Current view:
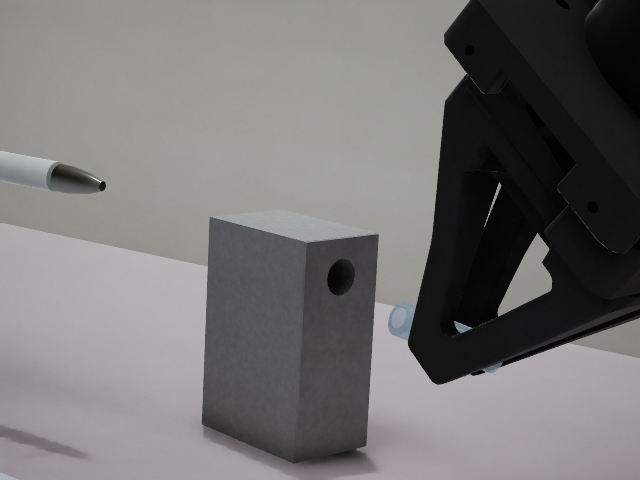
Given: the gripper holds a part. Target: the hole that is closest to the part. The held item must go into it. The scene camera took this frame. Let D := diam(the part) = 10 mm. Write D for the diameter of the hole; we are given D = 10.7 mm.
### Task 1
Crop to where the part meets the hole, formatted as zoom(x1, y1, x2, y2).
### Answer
zoom(320, 250, 440, 370)
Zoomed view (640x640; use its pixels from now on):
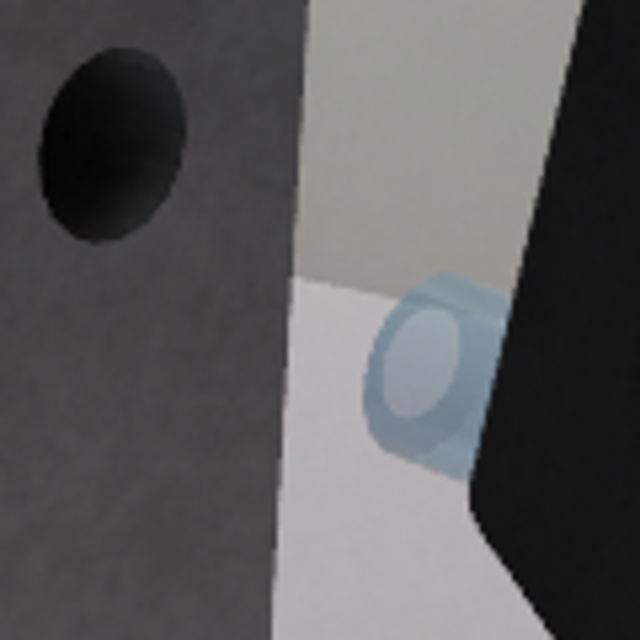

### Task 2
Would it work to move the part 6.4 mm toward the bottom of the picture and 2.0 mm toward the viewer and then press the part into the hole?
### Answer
Not yet. That move goes the wrong way. Swing the part's tail end 4.2° toward the top of the picture and 5.6° toward the viewer, pivoting on its leading end. Shift the part 6.4 mm toward the top of the picture and 2.0 mm toward the viewer. Then slide it straight in.
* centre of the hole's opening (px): (112, 145)
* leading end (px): (421, 362)
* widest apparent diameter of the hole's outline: 199 px
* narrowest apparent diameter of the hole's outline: 141 px
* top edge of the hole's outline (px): (140, 48)
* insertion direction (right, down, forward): [-0.66, -0.17, 0.73]
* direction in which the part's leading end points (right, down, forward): [-0.71, -0.26, 0.66]
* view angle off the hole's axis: 44.5°
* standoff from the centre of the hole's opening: 23.9 mm
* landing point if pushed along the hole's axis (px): (105, 268)
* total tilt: 7.0°
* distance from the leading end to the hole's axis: 6.7 mm
